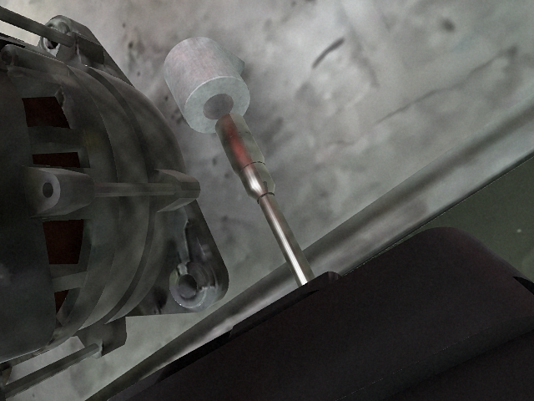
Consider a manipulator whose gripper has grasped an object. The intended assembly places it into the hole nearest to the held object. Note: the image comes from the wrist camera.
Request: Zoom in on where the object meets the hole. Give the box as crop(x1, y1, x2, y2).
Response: crop(160, 70, 330, 240)
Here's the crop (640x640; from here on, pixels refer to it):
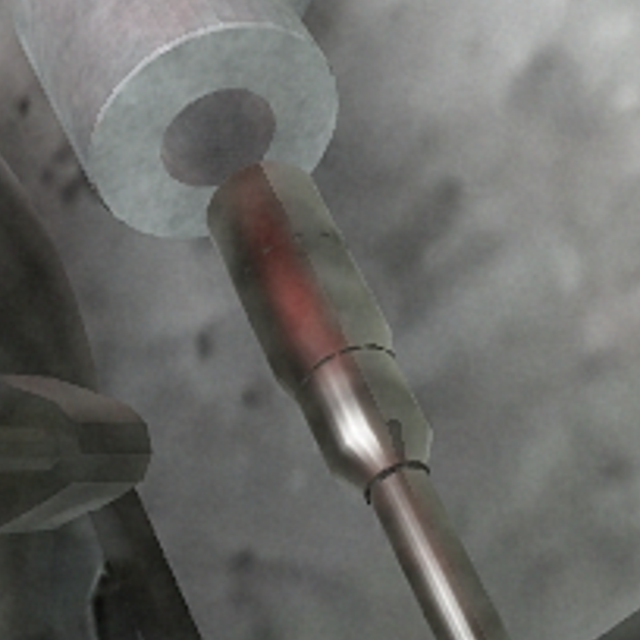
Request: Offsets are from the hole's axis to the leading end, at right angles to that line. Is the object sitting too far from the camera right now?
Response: Yes
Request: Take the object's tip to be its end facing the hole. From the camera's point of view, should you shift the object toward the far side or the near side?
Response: The near side
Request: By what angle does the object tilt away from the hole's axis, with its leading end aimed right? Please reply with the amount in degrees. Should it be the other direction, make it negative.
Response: 3.0
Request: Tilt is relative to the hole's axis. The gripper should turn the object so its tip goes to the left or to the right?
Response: So the tip goes to the left.
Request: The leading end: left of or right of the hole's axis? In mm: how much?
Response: Right, 0.4 mm
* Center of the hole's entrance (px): (219, 139)
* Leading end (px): (258, 202)
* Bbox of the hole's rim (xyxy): [160, 88, 276, 187]
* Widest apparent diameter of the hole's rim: 123 px
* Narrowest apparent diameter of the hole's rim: 89 px
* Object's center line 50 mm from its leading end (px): (413, 517)
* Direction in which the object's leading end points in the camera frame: [-0.39, -0.79, 0.47]
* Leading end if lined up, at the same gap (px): (249, 192)
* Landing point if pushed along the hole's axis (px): (228, 150)
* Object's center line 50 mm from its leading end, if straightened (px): (435, 507)
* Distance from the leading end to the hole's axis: 2.5 mm
